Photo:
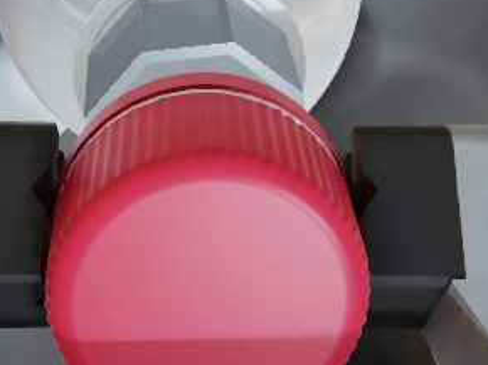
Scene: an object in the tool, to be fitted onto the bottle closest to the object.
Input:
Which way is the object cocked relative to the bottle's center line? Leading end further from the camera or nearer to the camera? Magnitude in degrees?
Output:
6° further
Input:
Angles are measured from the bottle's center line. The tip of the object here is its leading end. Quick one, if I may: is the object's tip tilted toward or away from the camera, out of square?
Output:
Away
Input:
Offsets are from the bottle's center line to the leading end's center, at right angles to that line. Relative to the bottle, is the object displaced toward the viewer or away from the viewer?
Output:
Away from the viewer
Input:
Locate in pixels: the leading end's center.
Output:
(203, 207)
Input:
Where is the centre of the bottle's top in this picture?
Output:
(199, 146)
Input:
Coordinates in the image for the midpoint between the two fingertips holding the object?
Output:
(205, 134)
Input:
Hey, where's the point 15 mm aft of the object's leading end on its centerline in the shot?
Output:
(207, 273)
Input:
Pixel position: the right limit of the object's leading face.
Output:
(346, 191)
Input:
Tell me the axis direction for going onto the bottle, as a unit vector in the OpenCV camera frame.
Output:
[-0.10, -0.40, 0.91]
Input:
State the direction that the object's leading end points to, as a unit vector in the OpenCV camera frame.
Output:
[-0.08, -0.31, 0.95]
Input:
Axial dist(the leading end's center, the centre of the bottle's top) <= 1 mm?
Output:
no
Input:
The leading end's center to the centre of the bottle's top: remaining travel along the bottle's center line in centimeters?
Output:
0.61 cm
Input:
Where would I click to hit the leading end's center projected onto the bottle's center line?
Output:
(202, 172)
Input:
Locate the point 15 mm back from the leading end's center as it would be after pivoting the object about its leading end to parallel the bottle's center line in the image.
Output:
(211, 286)
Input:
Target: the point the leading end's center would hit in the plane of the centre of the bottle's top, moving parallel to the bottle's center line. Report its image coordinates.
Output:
(199, 179)
